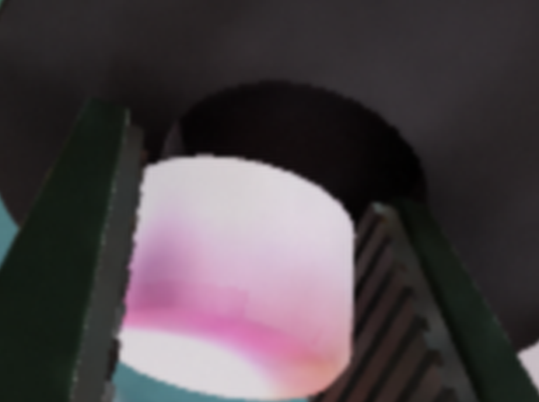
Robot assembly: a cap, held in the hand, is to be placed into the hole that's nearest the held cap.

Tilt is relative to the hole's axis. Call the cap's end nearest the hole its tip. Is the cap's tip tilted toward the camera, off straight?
Yes.
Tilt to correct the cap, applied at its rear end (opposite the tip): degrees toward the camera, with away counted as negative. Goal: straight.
15°
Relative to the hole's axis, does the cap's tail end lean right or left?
Right
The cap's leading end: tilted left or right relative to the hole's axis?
Left
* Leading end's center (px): (237, 223)
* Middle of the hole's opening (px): (291, 191)
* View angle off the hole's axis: 44°
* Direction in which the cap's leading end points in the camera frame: [0.14, -0.76, 0.64]
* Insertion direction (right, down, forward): [0.18, -0.56, 0.81]
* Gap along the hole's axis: 6 mm
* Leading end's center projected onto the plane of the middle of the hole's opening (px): (246, 185)
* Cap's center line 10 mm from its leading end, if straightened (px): (220, 291)
